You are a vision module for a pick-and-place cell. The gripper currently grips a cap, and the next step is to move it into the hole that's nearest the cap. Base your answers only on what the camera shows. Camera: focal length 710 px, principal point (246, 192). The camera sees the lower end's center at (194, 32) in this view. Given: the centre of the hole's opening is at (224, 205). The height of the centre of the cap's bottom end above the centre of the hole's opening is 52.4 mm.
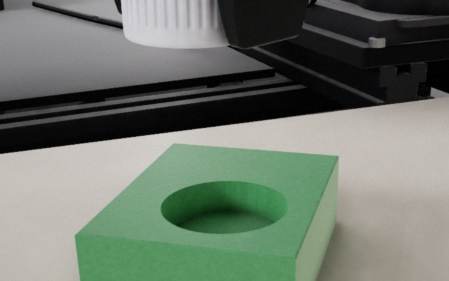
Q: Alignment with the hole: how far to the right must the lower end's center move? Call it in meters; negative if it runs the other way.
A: 0.006

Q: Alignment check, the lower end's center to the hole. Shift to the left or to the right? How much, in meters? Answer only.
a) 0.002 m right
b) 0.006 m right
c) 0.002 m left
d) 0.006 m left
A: b

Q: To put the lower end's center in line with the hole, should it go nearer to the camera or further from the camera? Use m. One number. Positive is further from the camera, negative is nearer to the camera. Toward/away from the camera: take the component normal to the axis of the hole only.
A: 0.008

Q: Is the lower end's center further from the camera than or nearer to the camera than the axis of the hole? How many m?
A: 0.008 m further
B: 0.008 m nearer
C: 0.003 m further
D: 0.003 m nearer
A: B

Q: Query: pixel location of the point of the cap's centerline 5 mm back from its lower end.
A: (193, 12)

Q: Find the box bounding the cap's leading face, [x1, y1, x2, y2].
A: [124, 18, 264, 48]

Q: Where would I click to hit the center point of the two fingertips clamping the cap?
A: (202, 20)

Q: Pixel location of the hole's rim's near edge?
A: (226, 233)

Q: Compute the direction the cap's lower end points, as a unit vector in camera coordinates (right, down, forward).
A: [0.01, 0.91, 0.42]

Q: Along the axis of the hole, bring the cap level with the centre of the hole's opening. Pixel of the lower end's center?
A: (202, 217)

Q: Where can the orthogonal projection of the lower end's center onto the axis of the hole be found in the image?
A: (219, 26)
